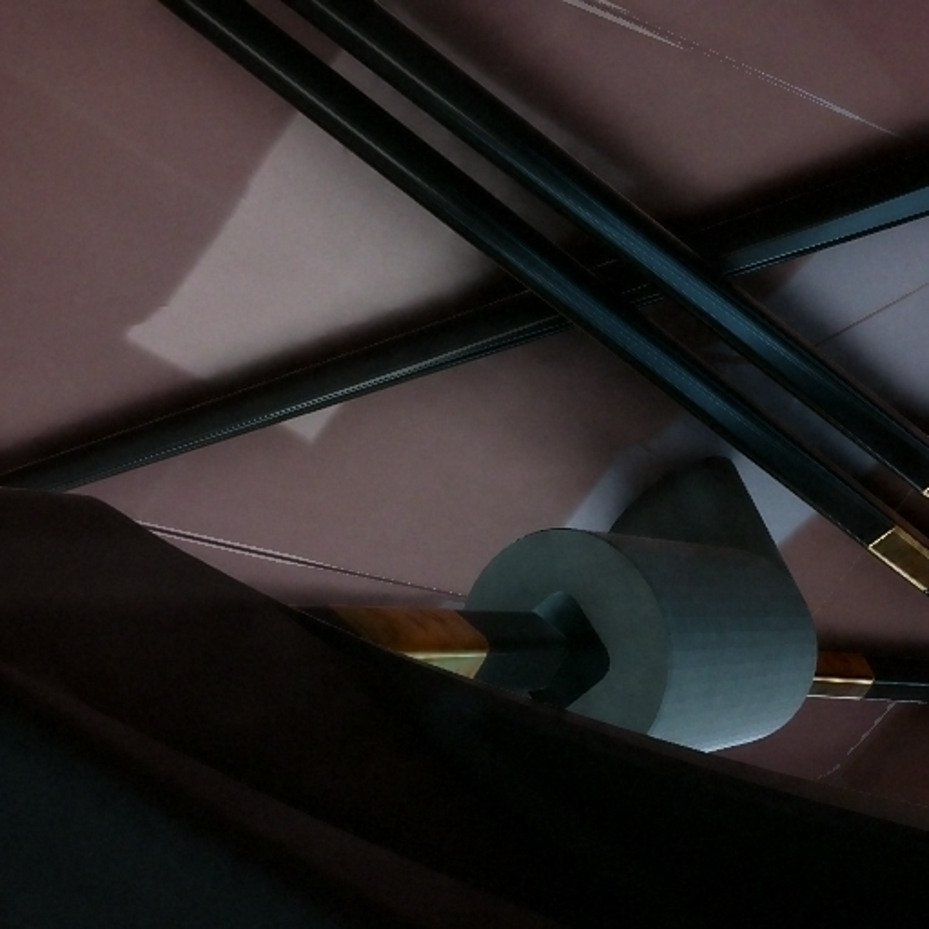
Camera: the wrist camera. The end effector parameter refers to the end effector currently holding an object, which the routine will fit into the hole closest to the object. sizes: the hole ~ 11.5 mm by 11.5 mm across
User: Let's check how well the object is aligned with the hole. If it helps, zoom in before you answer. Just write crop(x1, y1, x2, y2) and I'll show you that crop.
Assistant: crop(360, 490, 670, 800)
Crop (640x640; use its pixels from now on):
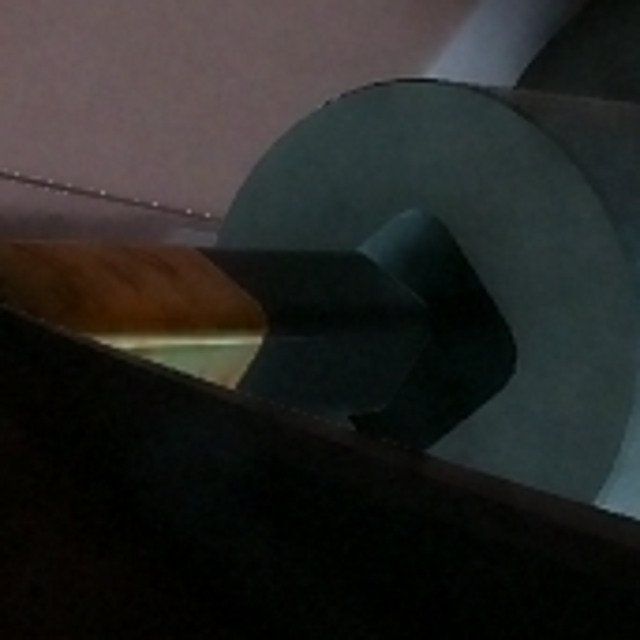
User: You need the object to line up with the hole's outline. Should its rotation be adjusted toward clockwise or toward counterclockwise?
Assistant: It should be adjusted toward clockwise.
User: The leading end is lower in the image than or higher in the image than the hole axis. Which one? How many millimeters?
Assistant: 0 mm
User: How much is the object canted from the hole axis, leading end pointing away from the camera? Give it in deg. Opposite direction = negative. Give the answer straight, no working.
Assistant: +4.9
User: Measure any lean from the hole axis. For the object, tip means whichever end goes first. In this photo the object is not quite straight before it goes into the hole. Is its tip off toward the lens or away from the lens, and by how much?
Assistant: Away from the lens, 4.9°
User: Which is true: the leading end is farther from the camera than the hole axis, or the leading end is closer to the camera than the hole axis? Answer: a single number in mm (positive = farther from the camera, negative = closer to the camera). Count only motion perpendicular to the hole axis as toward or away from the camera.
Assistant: 0
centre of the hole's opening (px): (405, 336)
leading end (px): (367, 330)
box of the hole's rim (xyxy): [286, 190, 533, 482]
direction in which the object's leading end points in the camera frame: [0.52, 0.13, 0.84]
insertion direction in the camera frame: [0.60, 0.11, 0.80]
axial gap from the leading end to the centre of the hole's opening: 3 mm
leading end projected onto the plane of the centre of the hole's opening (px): (400, 329)
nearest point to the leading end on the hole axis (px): (372, 337)
